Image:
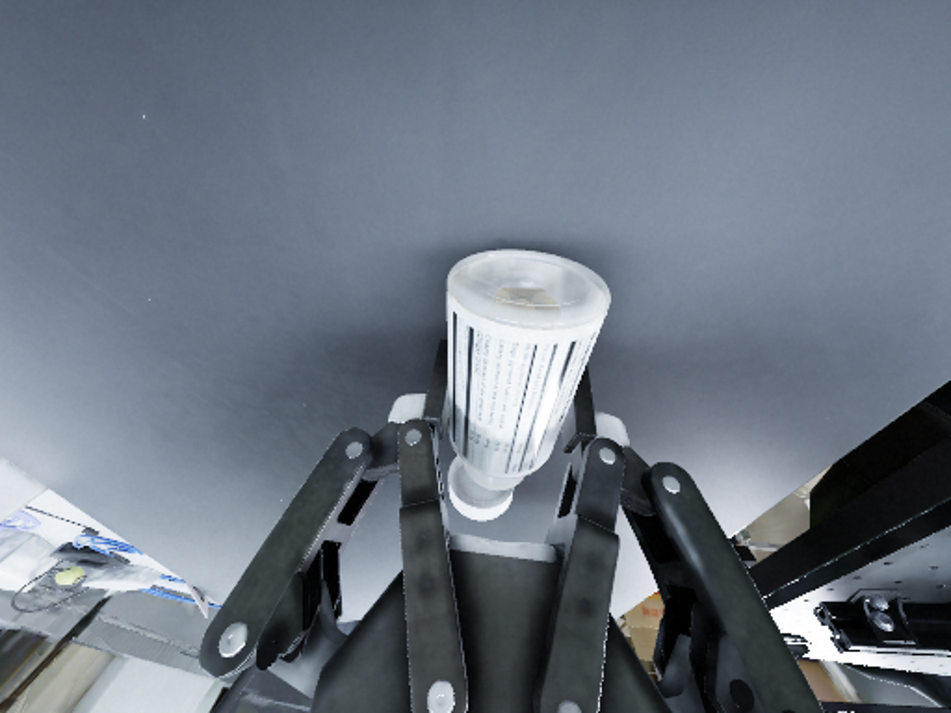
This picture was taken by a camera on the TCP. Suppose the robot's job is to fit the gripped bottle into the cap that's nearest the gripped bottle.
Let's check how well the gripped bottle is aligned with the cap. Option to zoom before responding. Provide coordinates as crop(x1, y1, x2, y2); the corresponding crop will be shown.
crop(320, 220, 670, 570)
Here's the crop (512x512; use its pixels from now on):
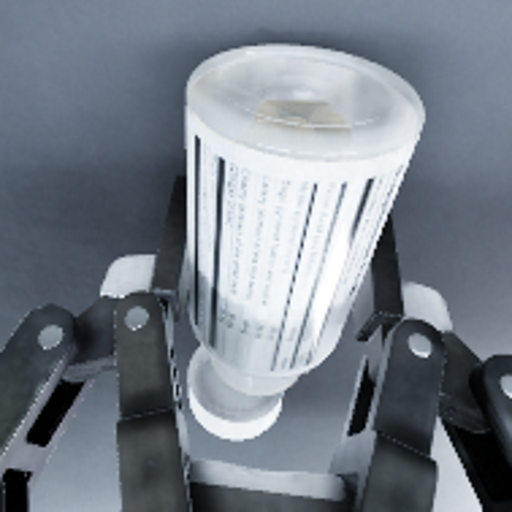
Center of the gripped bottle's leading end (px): [256, 349]
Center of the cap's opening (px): [237, 373]
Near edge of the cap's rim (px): [230, 415]
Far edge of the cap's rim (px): [242, 337]
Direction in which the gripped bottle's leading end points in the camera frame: [-0.05, 0.77, 0.63]
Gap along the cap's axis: 22 mm
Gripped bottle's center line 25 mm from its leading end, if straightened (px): [264, 304]
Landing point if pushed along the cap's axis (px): [251, 382]

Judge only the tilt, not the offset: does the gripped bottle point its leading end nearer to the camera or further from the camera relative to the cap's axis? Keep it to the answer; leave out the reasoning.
Further

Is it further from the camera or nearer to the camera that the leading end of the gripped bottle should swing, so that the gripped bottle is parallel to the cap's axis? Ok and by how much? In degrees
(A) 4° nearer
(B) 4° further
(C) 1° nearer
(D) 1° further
A

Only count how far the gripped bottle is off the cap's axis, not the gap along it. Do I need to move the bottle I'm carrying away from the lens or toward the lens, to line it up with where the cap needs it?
I need to move it away from the lens.

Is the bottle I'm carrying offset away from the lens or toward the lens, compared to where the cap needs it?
It's offset toward the lens.

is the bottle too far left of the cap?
no

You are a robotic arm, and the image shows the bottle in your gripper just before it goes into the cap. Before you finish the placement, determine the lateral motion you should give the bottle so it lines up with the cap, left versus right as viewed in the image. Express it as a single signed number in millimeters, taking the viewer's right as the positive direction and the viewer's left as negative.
-6 mm
